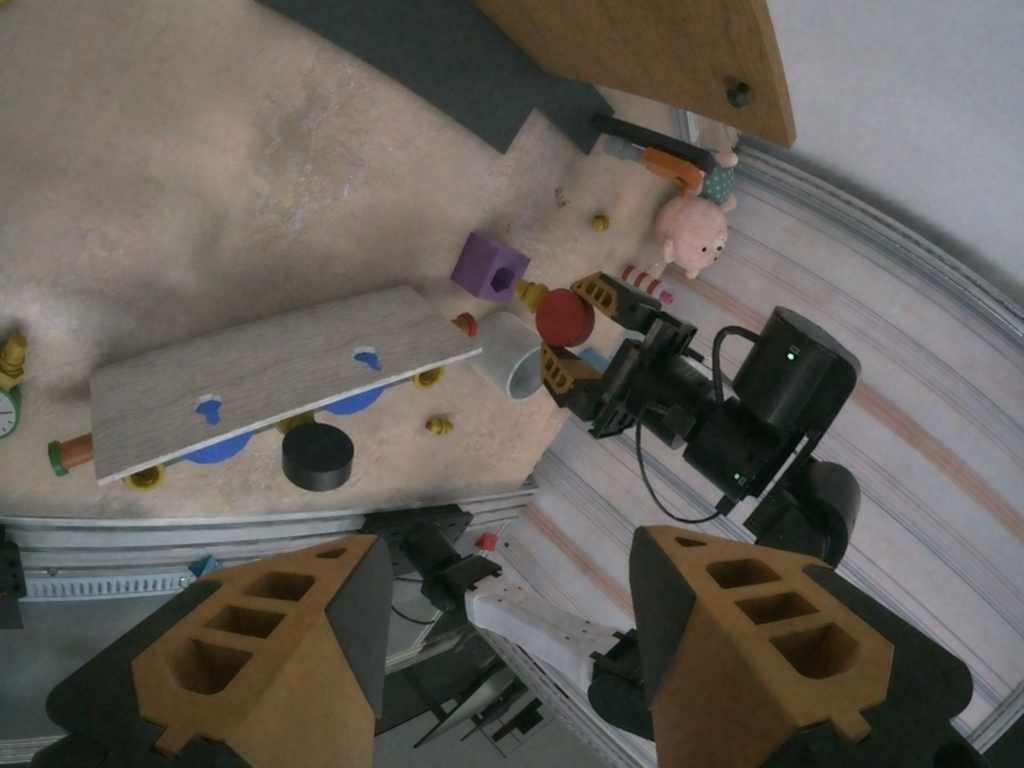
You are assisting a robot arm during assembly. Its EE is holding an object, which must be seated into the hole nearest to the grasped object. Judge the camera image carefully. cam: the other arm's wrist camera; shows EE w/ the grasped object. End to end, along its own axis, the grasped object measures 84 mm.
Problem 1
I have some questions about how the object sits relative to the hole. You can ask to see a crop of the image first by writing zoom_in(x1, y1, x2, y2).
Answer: zoom_in(470, 230, 620, 380)
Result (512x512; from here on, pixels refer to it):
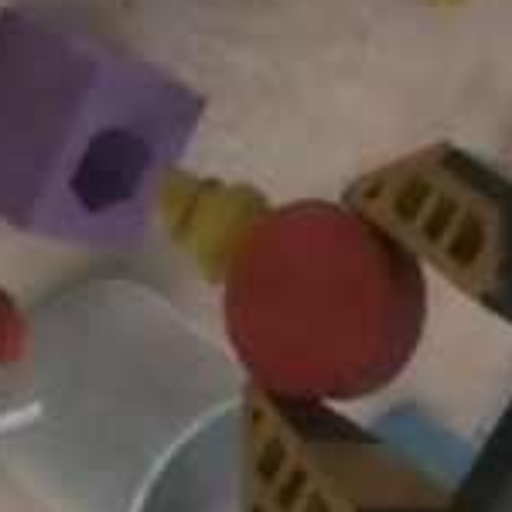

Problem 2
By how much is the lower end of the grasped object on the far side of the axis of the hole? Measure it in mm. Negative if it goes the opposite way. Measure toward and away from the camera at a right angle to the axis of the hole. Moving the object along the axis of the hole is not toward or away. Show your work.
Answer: Leading end at (165, 188), hole at (112, 167)
Gap along the axis ≈ 19.9 mm
Pushed straight in, it lands at (117, 156)
Its miss has a component of 2.4 px to the near side
Scale that way ≈ 2.38 px/mm
Offset = 2.4 / 2.38 = 1.0 mm
Final answer: -1.0

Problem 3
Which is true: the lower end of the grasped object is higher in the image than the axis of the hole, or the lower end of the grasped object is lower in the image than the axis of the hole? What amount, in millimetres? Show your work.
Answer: Leading end at (165, 188), hole at (112, 167)
Gap along the axis ≈ 19.9 mm
Pushed straight in, it lands at (117, 156)
Its miss has a component of 11.8 px toward the top of the picture
Scale that way ≈ 3.69 px/mm
Offset = 11.8 / 3.69 = 3.2 mm
Final answer: Higher, 3.2 mm

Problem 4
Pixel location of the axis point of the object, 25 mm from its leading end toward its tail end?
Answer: (229, 233)

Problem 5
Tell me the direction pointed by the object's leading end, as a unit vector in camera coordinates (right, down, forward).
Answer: [-0.64, -0.57, 0.51]

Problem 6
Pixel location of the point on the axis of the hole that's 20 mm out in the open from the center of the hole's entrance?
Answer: (160, 199)

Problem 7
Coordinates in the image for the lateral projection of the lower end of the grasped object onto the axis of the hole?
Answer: (160, 199)
